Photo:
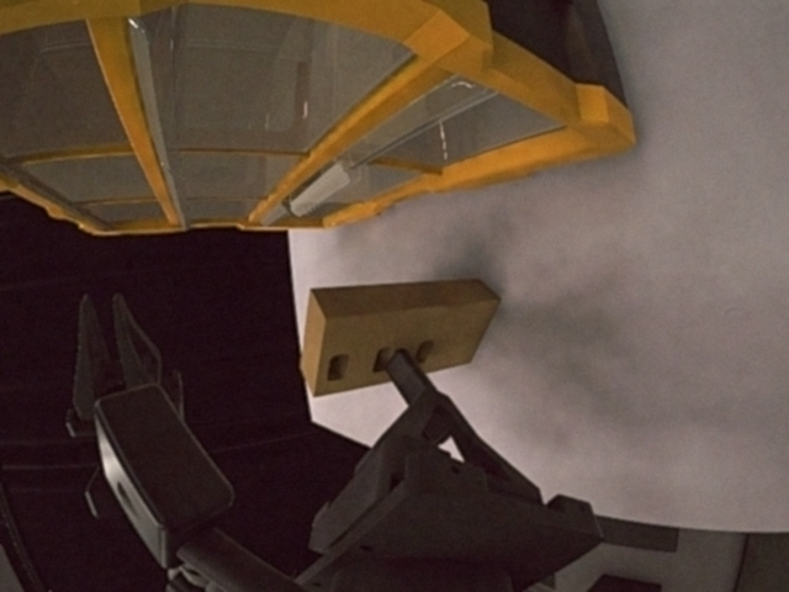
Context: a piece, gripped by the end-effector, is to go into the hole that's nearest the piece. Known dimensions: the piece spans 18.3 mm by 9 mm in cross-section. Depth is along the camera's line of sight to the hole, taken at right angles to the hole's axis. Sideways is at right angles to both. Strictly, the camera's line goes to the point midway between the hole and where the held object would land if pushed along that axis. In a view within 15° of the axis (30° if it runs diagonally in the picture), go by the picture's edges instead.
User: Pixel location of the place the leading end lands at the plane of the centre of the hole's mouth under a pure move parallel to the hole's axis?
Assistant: [394, 358]

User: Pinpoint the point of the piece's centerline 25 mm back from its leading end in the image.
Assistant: [416, 388]

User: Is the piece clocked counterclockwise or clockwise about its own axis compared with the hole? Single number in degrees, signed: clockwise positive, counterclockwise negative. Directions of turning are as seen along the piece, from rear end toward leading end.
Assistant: 26

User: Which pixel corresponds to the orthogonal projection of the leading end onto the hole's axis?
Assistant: [383, 360]

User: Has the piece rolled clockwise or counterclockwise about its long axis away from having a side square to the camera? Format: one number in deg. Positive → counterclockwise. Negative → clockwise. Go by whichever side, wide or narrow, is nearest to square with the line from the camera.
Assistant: 27

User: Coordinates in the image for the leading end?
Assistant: [395, 358]

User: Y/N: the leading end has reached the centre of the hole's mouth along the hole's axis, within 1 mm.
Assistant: Yes

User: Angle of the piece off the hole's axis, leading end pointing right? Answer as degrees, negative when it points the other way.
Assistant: 0

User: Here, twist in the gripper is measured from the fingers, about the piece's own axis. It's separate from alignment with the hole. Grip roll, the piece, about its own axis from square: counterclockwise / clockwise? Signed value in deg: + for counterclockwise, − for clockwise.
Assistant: -9

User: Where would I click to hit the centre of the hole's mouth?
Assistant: [383, 360]

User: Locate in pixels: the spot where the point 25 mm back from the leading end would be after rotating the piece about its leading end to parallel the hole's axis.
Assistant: [415, 388]

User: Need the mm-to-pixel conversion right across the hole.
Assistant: 1.7

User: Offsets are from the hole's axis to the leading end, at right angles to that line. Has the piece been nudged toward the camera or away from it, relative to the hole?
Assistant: Away from it

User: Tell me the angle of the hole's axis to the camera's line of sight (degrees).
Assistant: 54

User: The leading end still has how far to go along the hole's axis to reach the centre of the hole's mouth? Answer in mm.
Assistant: 0.2 mm

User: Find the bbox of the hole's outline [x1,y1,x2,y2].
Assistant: [372, 346, 394, 373]
